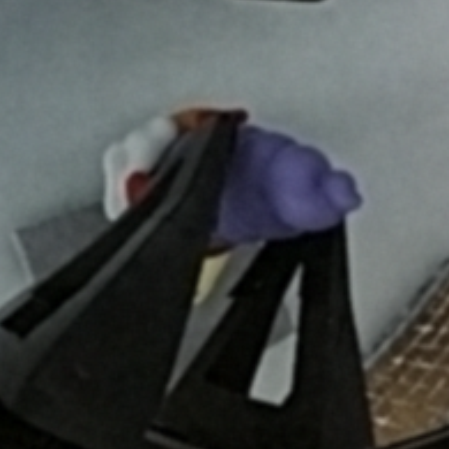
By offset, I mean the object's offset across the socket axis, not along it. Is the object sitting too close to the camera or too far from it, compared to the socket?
Too close

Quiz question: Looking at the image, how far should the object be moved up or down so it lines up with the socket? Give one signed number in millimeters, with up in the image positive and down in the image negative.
-30.1 mm

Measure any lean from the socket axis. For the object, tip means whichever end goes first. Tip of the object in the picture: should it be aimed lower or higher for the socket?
lower
